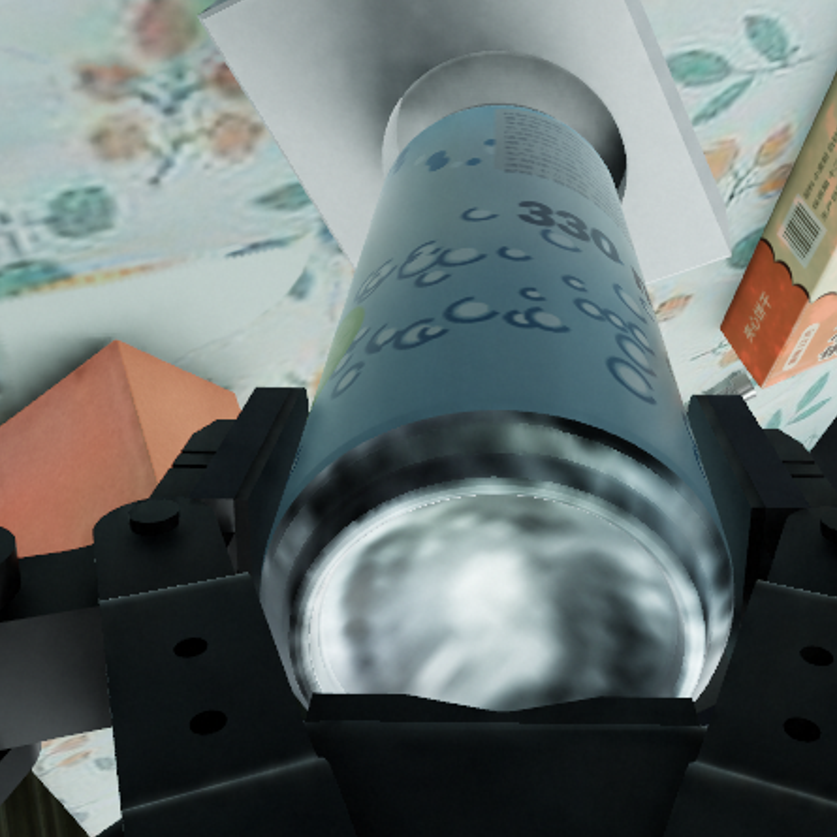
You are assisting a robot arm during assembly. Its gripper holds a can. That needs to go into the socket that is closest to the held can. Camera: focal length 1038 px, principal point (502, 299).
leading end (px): (498, 207)
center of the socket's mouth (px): (503, 170)
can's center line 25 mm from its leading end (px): (498, 246)
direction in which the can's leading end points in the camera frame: [0.00, -0.42, 0.91]
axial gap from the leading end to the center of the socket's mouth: 13 mm
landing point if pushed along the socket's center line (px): (505, 183)
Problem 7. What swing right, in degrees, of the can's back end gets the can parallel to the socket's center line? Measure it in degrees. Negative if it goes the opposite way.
-5
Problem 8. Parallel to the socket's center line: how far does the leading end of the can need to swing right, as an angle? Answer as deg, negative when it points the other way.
5
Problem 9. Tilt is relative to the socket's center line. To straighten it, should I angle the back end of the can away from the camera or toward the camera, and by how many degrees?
Away from the camera, 9 degrees
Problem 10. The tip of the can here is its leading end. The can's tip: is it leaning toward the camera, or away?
away
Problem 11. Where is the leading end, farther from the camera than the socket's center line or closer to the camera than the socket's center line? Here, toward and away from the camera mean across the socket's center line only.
farther
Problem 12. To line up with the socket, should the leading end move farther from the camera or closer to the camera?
closer
